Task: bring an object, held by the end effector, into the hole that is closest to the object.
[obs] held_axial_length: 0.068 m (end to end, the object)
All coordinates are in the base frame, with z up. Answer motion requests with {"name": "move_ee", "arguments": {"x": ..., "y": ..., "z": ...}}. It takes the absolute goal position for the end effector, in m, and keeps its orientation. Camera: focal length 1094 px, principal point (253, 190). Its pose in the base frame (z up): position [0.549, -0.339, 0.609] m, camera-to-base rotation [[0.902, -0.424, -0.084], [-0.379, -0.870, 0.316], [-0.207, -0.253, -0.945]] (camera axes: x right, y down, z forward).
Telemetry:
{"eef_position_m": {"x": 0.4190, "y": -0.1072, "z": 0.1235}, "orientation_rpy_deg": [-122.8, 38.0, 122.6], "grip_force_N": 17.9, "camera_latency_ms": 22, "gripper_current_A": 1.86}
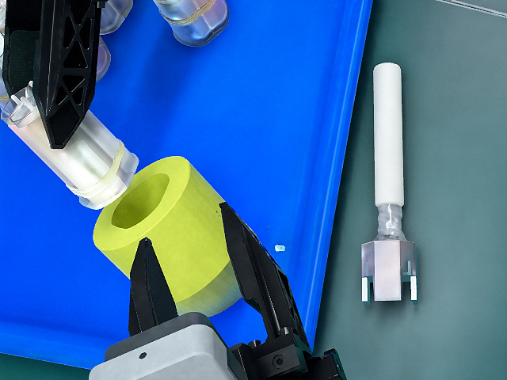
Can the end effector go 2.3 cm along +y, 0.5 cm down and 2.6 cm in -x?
{"name": "move_ee", "arguments": {"x": 0.3930, "y": -0.0842, "z": 0.1185}}
